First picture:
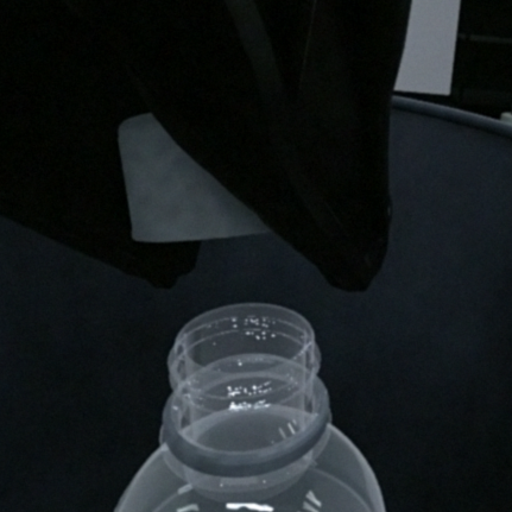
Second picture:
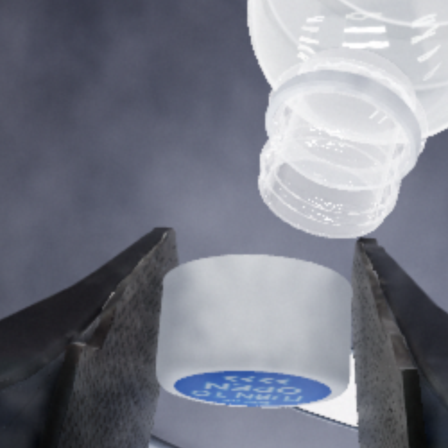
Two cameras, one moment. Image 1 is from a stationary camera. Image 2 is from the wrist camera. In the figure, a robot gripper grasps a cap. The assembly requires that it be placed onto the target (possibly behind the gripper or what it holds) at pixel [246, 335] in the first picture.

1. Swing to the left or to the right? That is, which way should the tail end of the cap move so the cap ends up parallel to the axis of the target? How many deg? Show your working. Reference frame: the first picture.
Leading end at (244,224)
10 mm back along its center line: (235,158)
If it were straight, that would be at (242,161)
The difference has a component of 6.7 px to the left
At about 7.04 px/mm, that's 6.7 / 7.04 = 1.0 mm
Its tail end leans asin(1.0 / 10) = 6° that way, so its leading end points to the right
Final answer: right, 6°

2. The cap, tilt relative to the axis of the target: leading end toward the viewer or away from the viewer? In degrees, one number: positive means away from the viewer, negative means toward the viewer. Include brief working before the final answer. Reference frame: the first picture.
If it were straight, the cap would be seen about 68° from end-on
It's seen about 85° from end-on
Its tail end leans 85 - 68 = 17° away from the viewer, so its leading end points toward the viewer
Final answer: -17

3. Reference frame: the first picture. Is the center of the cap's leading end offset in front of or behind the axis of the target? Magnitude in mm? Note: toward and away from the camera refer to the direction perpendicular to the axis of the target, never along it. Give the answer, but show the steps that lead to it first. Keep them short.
The first picture: leading end at (244,224), target at (246,335)
The second picture: leading end at (257,289), target at (320,200)
Let g be the gap along the axis, d the offset away from the first picture's camera, and s the offset to the right in the first picture
s ≈ 0.3 mm
In the first picture it looks 16.9 mm out along the axis: 0.83 g + 0.55 d = 16.9
In the second picture it looks -5.5 mm across the axis (right is positive): 0.65 d - 0.76 s = -5.5
Solving: g = 25.7 mm, d = -8.1 mm
Final answer: in front, 8.1 mm

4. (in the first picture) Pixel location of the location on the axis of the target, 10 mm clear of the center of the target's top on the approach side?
(244,288)

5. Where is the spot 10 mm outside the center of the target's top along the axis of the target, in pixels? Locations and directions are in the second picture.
(307,242)

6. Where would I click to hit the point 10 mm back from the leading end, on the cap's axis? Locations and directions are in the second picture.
(254,349)

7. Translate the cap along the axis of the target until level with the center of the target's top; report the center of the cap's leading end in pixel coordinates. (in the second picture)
(297,172)

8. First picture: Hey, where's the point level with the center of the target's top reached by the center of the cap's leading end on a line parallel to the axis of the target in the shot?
(249,361)
